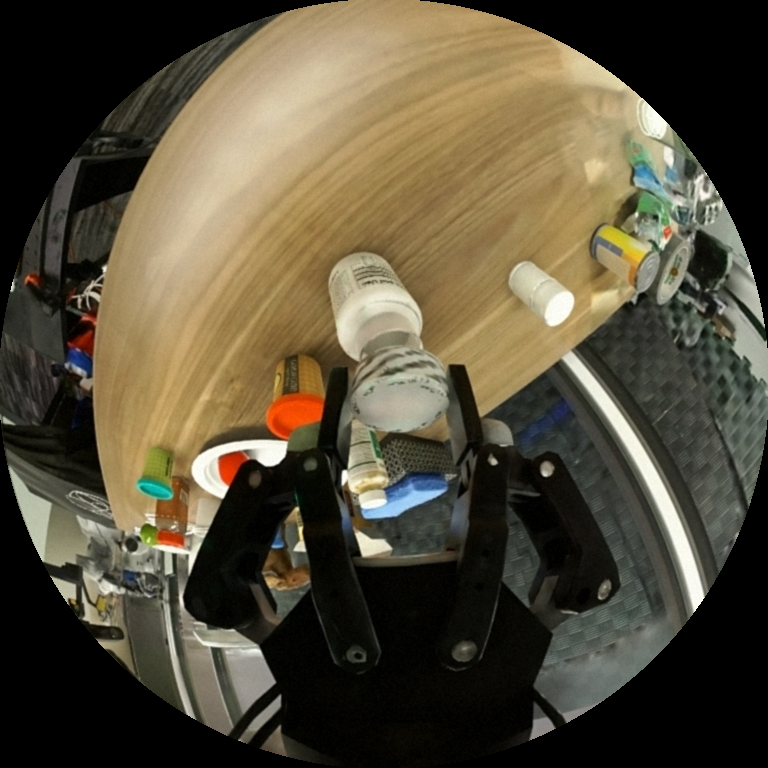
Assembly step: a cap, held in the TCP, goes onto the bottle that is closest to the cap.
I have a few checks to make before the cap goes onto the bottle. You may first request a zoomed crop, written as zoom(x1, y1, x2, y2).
zoom(360, 310, 490, 440)
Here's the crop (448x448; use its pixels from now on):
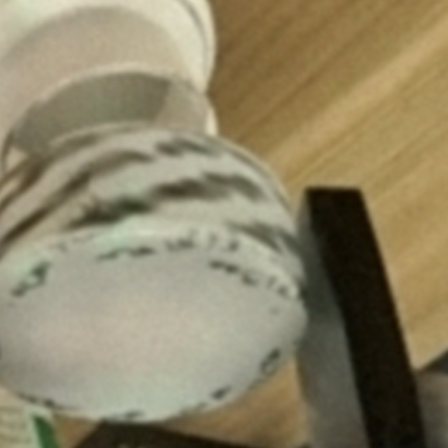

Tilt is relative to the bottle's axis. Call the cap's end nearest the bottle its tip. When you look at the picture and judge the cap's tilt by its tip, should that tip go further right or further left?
The tip should go further left.

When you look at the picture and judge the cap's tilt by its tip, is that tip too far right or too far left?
The tip is too far right.

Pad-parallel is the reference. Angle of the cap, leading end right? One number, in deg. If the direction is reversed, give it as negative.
0.9

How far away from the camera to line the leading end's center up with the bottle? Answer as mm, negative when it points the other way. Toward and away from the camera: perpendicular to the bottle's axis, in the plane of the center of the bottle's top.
1
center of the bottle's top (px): (109, 157)
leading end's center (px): (136, 229)
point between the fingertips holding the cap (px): (131, 227)
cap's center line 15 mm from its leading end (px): (140, 327)
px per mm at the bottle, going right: 7.3
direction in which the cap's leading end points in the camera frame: [0.01, -0.76, 0.65]
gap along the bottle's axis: 14 mm
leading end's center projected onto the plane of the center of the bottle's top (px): (106, 155)
